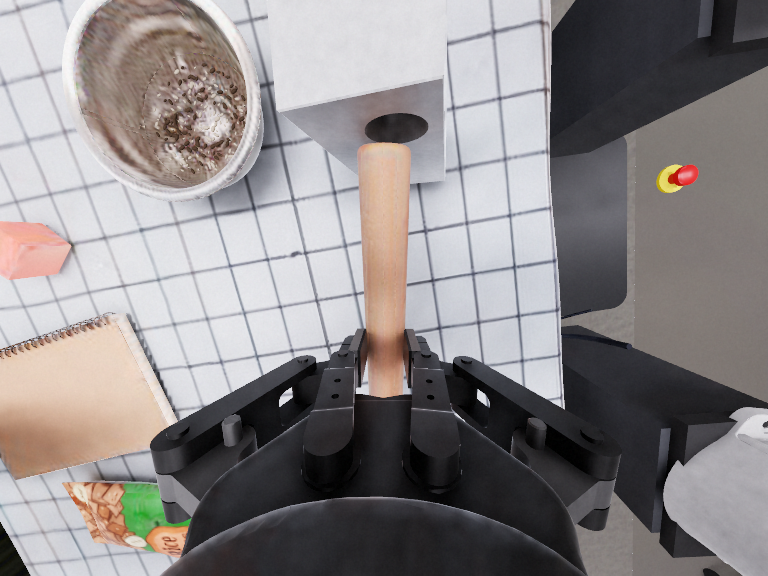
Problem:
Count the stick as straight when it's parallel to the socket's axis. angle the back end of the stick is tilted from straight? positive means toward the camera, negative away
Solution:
-13.3°

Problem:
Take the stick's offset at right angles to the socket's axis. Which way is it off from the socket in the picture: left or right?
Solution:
Left

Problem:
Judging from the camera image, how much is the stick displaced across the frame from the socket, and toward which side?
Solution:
6.2 mm toward the left

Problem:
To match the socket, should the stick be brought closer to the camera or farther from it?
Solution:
Closer

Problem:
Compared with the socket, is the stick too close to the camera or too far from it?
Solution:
Too far

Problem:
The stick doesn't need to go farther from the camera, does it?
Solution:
No, it doesn't.
